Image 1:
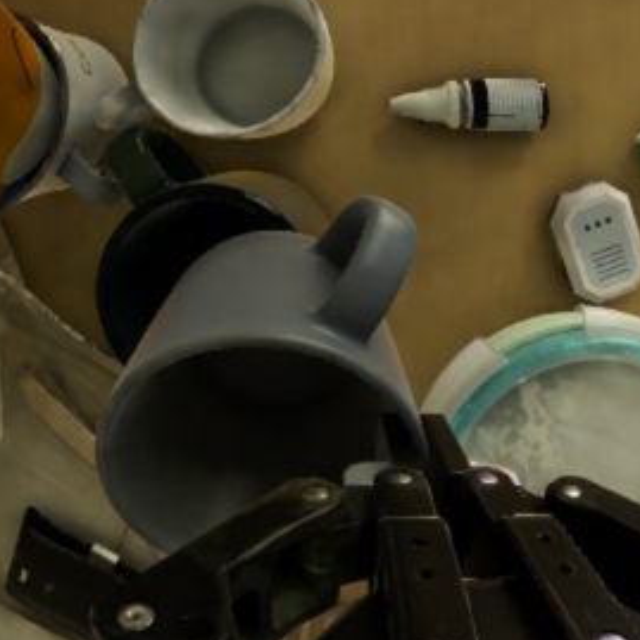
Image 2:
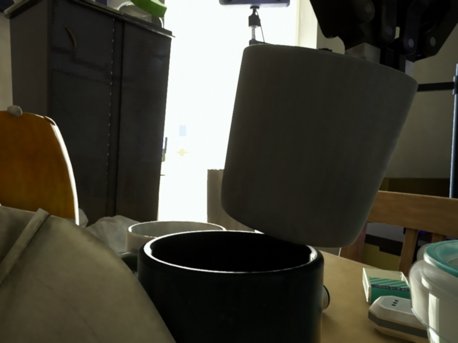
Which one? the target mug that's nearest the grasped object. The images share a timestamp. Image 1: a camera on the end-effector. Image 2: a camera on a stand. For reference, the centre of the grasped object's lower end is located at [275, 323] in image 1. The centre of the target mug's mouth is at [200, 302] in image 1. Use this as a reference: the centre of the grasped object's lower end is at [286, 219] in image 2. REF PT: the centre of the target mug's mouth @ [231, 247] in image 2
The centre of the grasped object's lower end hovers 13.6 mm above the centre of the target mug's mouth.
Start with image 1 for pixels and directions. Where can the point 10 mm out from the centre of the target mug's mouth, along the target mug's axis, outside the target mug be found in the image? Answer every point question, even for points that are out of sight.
[193, 308]

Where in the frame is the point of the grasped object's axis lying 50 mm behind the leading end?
[267, 404]

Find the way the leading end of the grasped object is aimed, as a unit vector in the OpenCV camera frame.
[-0.01, -0.65, 0.76]

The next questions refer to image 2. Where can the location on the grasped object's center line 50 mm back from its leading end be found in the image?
[309, 132]

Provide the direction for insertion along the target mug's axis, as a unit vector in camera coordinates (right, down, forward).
[-0.03, 1.00, 0.03]

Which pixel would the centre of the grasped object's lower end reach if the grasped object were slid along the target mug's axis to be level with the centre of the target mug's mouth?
[285, 244]

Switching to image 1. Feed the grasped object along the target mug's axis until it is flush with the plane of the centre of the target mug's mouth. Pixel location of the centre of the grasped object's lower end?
[280, 313]

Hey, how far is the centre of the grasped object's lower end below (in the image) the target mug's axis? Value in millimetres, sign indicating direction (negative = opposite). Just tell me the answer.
5

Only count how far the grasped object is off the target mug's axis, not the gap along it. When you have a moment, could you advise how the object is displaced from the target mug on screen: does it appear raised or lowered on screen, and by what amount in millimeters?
Lowered, 5 mm

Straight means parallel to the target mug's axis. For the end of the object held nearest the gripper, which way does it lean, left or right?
right

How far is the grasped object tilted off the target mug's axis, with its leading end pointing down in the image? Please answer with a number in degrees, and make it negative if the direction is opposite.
-13

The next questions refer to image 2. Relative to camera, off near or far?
Far

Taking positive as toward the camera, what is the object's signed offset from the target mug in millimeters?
-14 mm
